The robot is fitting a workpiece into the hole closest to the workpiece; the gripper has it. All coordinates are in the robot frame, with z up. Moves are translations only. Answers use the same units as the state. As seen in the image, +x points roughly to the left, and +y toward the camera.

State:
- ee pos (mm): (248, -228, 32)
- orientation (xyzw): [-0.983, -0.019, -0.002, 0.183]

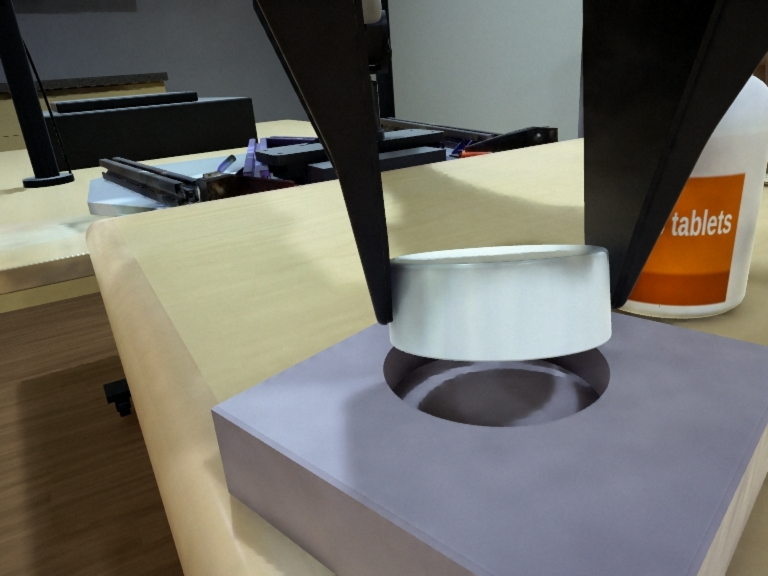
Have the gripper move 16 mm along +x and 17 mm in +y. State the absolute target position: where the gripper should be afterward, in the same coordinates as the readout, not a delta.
(264, -211, 32)
